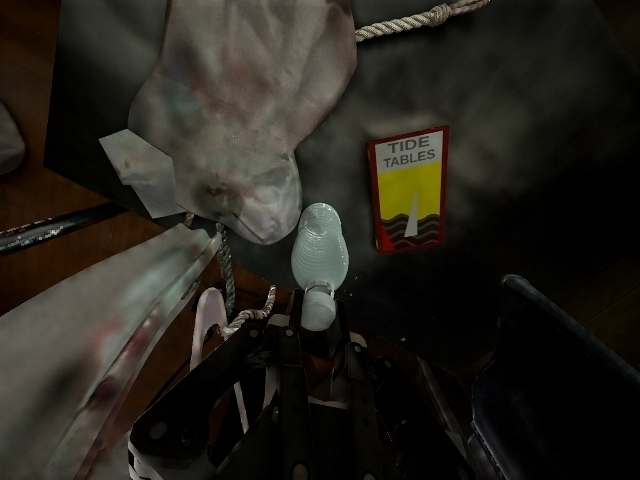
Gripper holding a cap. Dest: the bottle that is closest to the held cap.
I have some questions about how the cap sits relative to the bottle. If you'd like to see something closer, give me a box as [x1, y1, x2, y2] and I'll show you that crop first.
[270, 240, 370, 340]
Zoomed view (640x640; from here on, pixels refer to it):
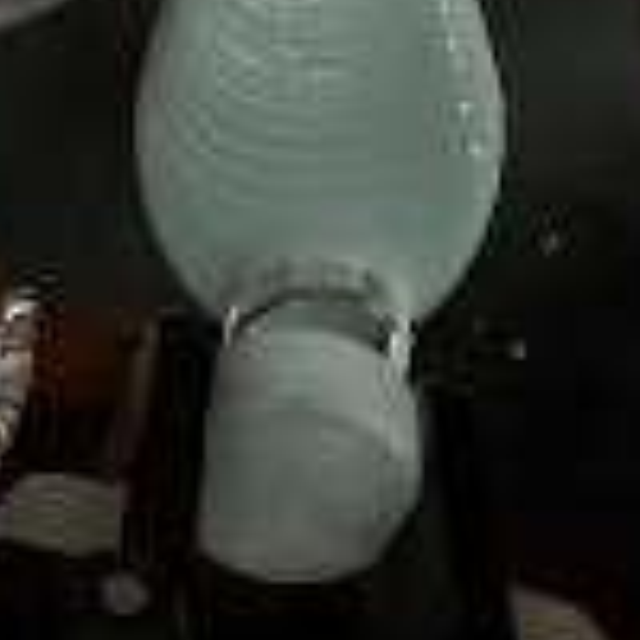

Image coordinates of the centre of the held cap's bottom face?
(296, 423)

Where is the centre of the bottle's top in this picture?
(318, 362)

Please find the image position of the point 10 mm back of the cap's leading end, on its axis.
(295, 485)

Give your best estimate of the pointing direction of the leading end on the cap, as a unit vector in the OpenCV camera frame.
[-0.01, -0.44, 0.90]

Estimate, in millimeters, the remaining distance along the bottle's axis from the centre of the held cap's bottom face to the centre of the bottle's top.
11.6 mm

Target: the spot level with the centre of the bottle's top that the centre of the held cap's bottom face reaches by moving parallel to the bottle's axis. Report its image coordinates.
(296, 360)

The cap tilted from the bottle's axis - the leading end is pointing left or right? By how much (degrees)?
0 deg

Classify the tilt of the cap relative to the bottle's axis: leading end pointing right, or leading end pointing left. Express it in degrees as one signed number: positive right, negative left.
0

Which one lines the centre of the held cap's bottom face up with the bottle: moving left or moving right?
Right

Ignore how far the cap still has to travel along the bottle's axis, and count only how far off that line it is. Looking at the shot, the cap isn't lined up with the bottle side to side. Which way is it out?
Left
